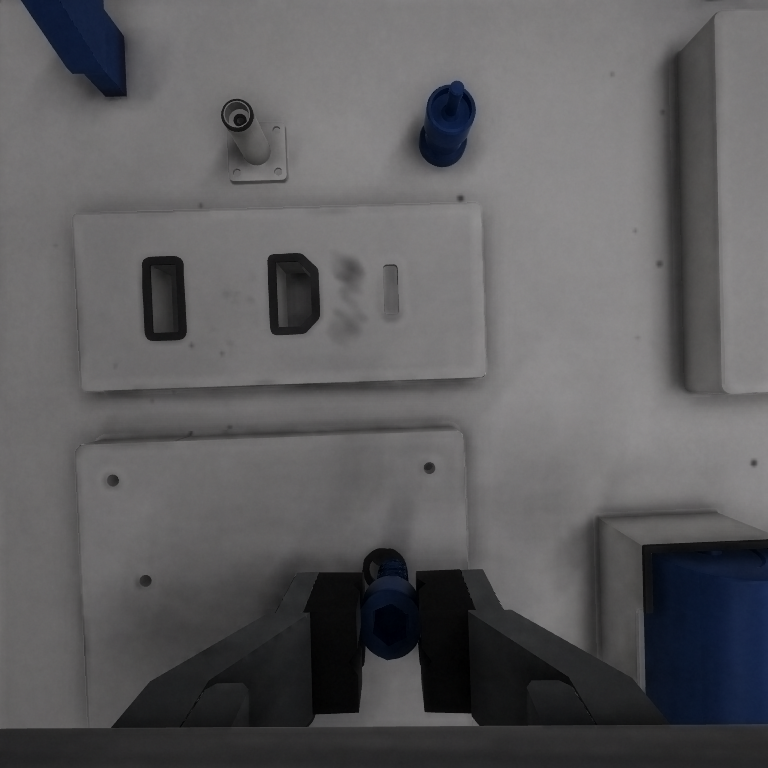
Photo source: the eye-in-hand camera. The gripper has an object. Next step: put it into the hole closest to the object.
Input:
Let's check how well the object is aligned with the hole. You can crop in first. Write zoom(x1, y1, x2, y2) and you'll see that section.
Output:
zoom(290, 510, 480, 700)
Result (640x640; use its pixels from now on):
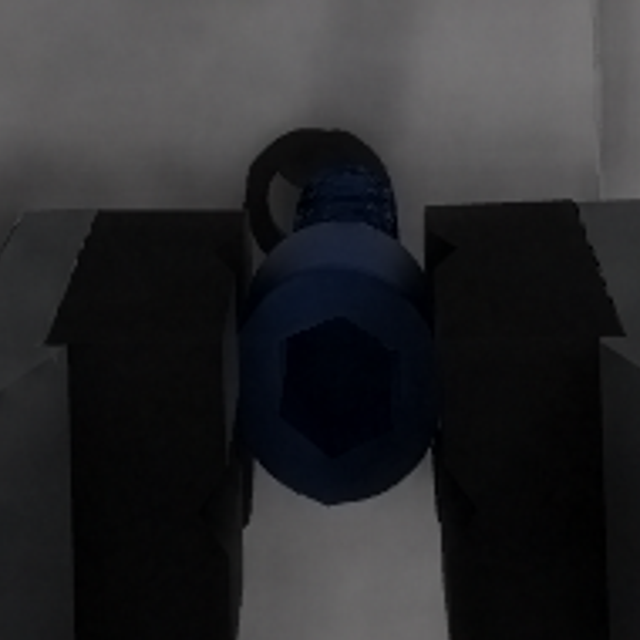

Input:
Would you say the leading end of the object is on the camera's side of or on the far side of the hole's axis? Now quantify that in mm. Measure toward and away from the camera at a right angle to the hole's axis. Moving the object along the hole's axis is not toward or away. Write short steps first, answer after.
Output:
Leading end at (346, 214), hole at (318, 201)
Gap along the axis ≈ 5.4 mm
Pushed straight in, it lands at (343, 180)
Its miss has a component of 18.6 px towards the camera
Scale that way ≈ 11.55 px/mm
Offset = 18.6 / 11.55 = 1.6 mm
So: 1.6 mm to the camera's side

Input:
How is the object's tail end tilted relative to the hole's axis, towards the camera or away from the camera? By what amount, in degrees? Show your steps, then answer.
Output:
Leading end at (346, 214)
20 mm back along its center line: (340, 319)
If it were straight, that would be at (358, 380)
The difference has a component of 58.6 px towards the camera
At about 15.18 px/mm, that's 58.6 / 15.18 = 3.9 mm
Its tail end leans asin(3.9 / 20) = 11° that way, so its leading end points away from the camera
So: 11° towards

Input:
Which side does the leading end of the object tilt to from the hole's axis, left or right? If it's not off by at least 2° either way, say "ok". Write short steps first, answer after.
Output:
Leading end at (346, 214)
20 mm back along its center line: (340, 319)
If it were straight, that would be at (358, 380)
The difference has a component of 15.0 px left
At about 15.35 px/mm, that's 15.0 / 15.35 = 1.0 mm
Its tail end leans asin(1.0 / 20) = 3° that way, so its leading end points right
So: Right

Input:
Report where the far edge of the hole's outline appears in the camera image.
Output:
(321, 252)

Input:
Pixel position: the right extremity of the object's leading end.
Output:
(396, 212)
